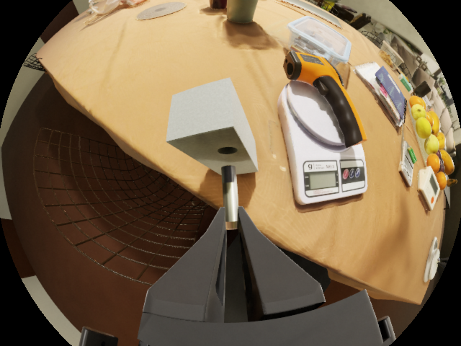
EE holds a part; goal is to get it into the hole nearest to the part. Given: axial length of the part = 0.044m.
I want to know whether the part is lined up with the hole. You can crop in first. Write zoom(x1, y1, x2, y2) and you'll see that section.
zoom(150, 120, 250, 220)
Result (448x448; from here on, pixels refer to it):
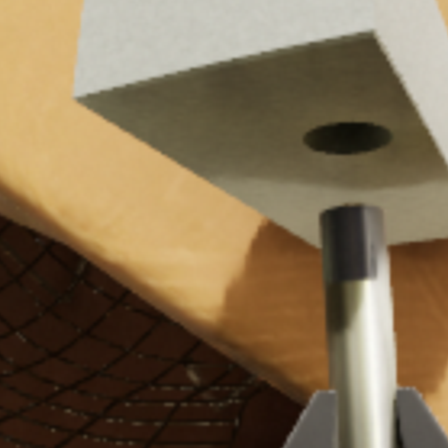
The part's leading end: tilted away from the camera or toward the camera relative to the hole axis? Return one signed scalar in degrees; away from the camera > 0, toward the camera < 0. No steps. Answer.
-2
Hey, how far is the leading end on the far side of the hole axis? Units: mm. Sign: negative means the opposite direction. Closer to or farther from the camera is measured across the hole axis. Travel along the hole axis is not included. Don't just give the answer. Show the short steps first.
Leading end at (351, 204), hole at (348, 138)
Gap along the axis ≈ 10.1 mm
Pushed straight in, it lands at (348, 145)
Its miss has a component of 6.3 px away from the camera
Scale that way ≈ 2.27 px/mm
Offset = 6.3 / 2.27 = 2.8 mm
Answer: 2.8
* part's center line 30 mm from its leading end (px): (363, 396)
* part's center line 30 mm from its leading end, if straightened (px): (361, 396)
